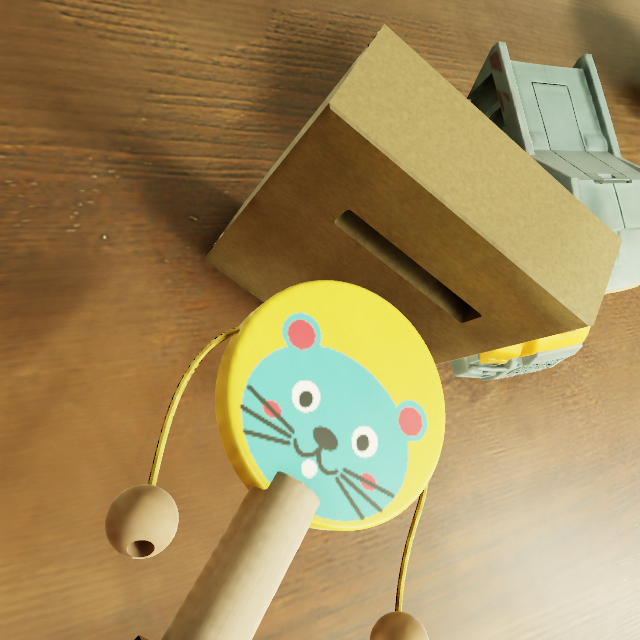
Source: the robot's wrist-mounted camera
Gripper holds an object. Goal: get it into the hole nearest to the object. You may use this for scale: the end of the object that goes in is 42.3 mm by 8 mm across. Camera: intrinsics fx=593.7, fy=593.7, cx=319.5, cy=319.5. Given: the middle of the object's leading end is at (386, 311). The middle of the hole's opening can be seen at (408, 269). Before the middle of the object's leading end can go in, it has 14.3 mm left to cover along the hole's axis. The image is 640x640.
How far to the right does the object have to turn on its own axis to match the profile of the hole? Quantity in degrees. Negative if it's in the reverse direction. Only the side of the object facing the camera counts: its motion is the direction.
-1
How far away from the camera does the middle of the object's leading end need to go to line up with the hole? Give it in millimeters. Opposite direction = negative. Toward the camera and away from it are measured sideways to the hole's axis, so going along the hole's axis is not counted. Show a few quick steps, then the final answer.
Leading end at (386, 311), hole at (408, 269)
Gap along the axis ≈ 14.3 mm
Pushed straight in, it lands at (410, 264)
Its miss has a component of 5.4 px nearer to the camera
Scale that way ≈ 2.24 px/mm
Offset = 5.4 / 2.24 = 2.4 mm
Answer: 2.4
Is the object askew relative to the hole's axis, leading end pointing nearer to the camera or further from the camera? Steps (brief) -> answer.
If it were straight, the object would be seen about 62° from end-on
It's seen about 56° from end-on
Its tail end leans 62 - 56 = 6° nearer to the camera, so its leading end points further from the camera
Answer: further
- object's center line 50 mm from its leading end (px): (281, 505)
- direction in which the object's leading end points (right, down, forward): [0.45, -0.74, 0.50]
